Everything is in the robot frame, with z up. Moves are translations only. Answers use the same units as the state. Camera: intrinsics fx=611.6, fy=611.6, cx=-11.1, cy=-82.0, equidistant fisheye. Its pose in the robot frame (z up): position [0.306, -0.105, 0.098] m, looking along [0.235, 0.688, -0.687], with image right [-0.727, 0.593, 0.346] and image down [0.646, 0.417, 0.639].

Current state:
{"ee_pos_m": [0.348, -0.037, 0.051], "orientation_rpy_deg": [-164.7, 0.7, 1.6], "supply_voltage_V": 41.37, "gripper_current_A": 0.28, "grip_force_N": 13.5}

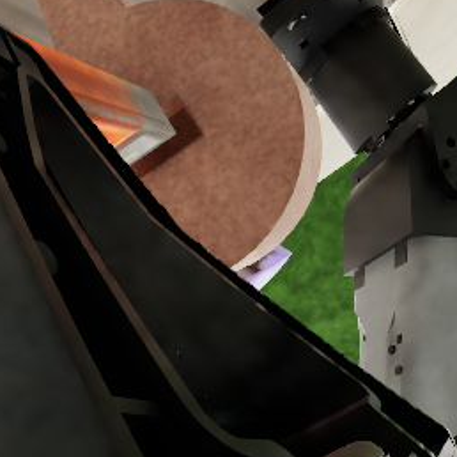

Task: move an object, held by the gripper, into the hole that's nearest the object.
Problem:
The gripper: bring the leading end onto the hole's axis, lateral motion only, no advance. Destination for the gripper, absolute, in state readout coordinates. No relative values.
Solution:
[0.346, -0.037, 0.051]

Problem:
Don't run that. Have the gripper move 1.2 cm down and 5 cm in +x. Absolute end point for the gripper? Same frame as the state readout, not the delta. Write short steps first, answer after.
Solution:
Now at [0.348, -0.037, 0.051]
Move by [0.050, 0.000, -0.012]
x: 0.348 + 0.050 = 0.398
y: -0.037 + 0.000 = -0.037
z: 0.051 - 0.012 = 0.039
Final answer: [0.398, -0.037, 0.039]

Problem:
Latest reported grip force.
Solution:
13.5 N
